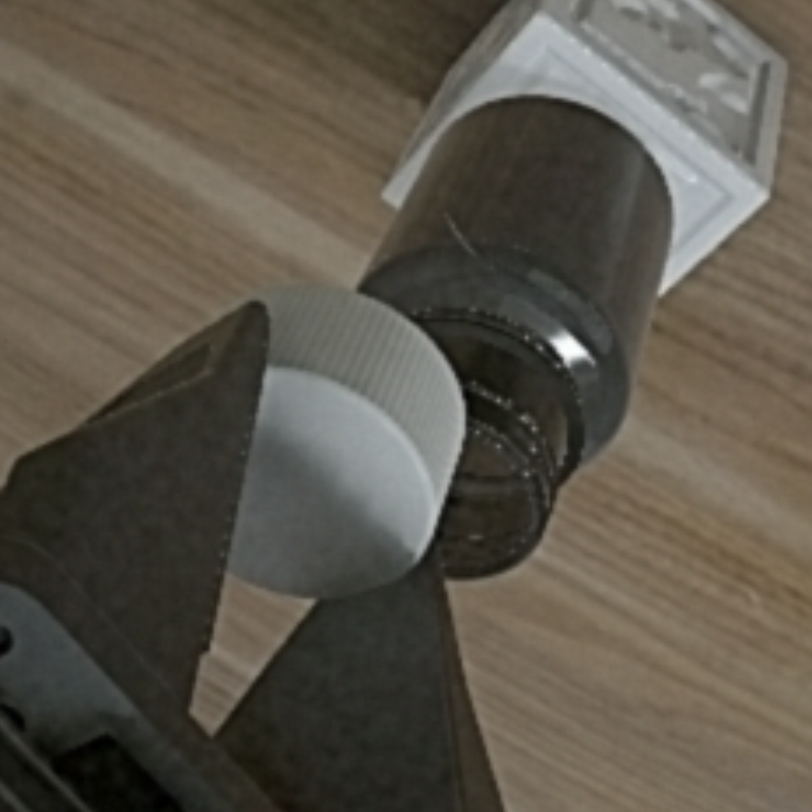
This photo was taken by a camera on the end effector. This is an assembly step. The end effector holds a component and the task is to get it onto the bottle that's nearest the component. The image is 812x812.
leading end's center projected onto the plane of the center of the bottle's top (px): [336, 383]
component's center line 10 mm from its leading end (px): [305, 449]
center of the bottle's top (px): [429, 501]
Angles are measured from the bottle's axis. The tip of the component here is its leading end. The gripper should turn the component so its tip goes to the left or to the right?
So the tip goes to the right.
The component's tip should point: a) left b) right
b
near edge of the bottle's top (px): [469, 424]
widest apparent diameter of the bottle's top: 237 px
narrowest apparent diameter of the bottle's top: 161 px
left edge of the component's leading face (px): [196, 347]
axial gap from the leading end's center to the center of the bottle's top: 4.2 mm
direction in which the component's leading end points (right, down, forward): [0.30, -0.53, 0.79]
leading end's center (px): [326, 402]
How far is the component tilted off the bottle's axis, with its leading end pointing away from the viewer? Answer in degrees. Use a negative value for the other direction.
5
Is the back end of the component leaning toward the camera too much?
Yes
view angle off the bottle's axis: 47 degrees
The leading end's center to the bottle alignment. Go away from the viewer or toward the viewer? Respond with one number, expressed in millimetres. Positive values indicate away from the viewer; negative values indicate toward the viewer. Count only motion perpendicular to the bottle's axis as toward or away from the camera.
13.4
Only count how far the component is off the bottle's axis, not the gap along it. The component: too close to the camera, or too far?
Too close
